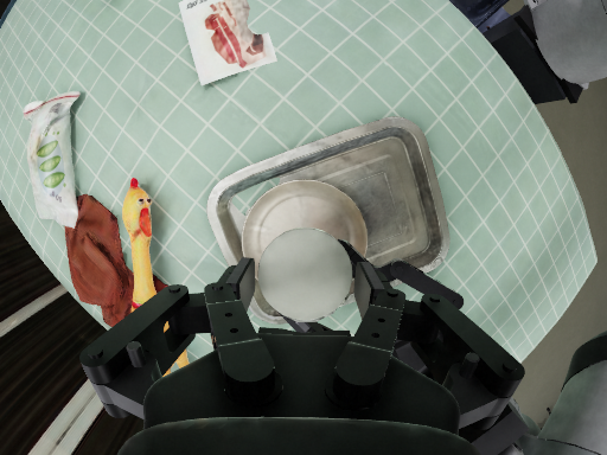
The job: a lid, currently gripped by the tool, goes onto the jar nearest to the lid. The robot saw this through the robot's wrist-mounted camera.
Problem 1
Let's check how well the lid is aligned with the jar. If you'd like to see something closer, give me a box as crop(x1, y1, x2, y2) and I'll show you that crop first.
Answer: crop(220, 190, 410, 380)
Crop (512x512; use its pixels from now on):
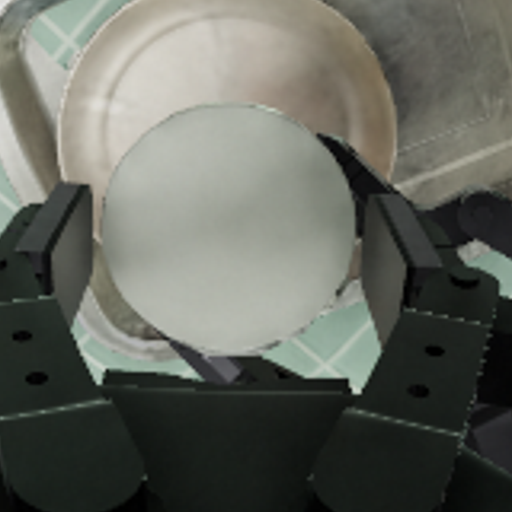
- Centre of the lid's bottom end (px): [236, 225]
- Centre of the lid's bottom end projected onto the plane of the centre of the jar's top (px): [235, 212]

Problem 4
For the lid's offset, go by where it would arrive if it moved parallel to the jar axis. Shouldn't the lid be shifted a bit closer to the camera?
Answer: No

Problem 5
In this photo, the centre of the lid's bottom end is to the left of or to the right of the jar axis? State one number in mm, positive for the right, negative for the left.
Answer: 1

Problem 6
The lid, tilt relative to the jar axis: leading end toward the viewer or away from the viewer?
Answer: Away

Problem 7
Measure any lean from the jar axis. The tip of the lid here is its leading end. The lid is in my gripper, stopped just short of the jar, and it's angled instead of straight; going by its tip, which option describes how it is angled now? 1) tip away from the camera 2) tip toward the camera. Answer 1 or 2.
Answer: 1
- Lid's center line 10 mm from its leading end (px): [236, 235]
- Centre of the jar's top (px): [232, 272]
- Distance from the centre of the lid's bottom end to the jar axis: 15 mm
